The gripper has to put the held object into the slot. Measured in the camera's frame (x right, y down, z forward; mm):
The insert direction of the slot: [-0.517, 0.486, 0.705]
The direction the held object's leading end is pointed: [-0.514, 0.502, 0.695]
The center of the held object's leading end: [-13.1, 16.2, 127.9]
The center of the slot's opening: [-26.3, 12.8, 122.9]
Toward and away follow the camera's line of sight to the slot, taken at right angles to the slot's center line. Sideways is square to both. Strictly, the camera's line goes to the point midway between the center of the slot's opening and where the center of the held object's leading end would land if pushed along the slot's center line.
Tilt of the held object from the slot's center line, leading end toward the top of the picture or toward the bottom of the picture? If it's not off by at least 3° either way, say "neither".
neither
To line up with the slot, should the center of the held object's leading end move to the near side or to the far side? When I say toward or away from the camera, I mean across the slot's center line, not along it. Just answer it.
Near side
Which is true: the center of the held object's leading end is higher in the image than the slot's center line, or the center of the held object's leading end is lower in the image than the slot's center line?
Lower
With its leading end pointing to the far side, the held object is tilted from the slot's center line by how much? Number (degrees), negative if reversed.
-1
